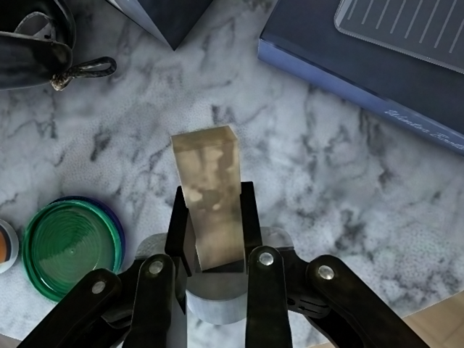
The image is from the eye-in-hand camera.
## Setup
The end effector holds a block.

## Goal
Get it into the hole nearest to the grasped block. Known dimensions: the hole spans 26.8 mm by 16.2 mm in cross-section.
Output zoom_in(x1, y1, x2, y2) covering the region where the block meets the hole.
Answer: zoom_in(60, 80, 320, 340)
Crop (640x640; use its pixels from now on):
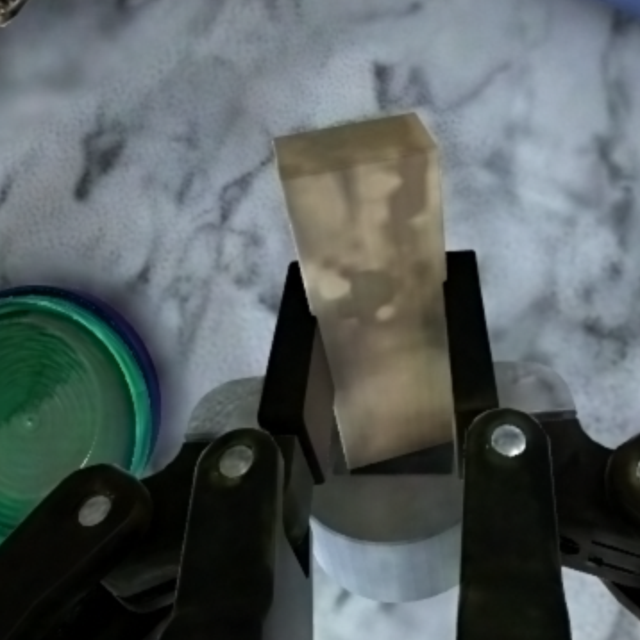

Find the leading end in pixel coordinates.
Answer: (396, 429)

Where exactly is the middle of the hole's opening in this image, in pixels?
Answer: (395, 445)

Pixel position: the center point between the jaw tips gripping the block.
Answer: (386, 288)

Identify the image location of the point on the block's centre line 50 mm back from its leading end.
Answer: (371, 263)

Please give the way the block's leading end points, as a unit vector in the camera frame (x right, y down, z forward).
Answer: [0.07, 0.81, 0.59]

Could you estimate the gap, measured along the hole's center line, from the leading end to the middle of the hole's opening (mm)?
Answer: 1.8 mm

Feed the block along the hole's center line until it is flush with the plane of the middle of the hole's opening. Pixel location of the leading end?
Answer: (397, 434)

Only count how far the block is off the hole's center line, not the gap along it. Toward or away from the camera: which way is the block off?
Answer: Away from the camera

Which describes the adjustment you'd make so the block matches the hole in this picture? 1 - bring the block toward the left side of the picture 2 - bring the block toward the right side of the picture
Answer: 1

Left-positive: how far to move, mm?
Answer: 0.8 mm

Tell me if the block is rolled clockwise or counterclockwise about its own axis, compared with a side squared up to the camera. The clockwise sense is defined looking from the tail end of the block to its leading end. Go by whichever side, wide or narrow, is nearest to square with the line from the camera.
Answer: counterclockwise

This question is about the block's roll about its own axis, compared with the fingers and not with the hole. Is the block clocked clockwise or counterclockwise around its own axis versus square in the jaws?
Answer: counterclockwise

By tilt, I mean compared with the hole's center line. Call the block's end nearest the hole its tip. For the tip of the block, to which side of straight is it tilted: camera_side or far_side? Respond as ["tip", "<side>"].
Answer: ["tip", "far_side"]

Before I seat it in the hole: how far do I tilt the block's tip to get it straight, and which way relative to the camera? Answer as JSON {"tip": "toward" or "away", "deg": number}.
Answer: {"tip": "toward", "deg": 5}

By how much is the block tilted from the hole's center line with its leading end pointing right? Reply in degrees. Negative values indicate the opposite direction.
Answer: -1

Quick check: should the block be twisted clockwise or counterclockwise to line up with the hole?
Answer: clockwise

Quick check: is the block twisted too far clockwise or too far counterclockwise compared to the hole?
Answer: counterclockwise

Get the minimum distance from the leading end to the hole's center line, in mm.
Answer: 3.0 mm
